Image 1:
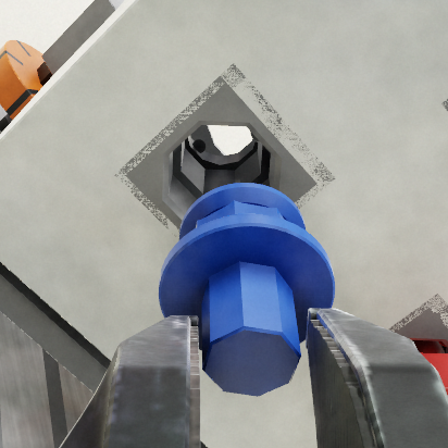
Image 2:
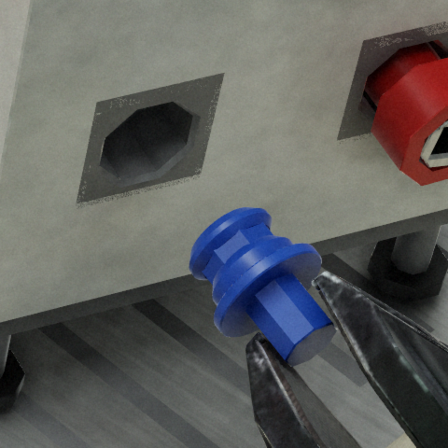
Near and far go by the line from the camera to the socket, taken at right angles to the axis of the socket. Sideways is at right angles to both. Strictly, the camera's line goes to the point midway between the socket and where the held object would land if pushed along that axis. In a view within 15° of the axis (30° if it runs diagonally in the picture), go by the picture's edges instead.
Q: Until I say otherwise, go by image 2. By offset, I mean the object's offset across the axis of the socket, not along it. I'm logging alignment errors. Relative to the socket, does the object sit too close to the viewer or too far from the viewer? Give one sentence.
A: It sits too close to the viewer.
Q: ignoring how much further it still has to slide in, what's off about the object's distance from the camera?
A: it's too close
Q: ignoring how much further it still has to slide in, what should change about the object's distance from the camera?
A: make it farther
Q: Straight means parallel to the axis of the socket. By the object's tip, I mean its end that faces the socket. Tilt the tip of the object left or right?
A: Right
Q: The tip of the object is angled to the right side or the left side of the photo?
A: It is angled to the left side.
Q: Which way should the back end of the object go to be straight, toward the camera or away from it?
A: Toward the camera, by 12.3°.
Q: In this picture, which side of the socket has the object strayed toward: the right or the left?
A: It has strayed toward the right.
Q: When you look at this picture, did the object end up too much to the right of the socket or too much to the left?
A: right
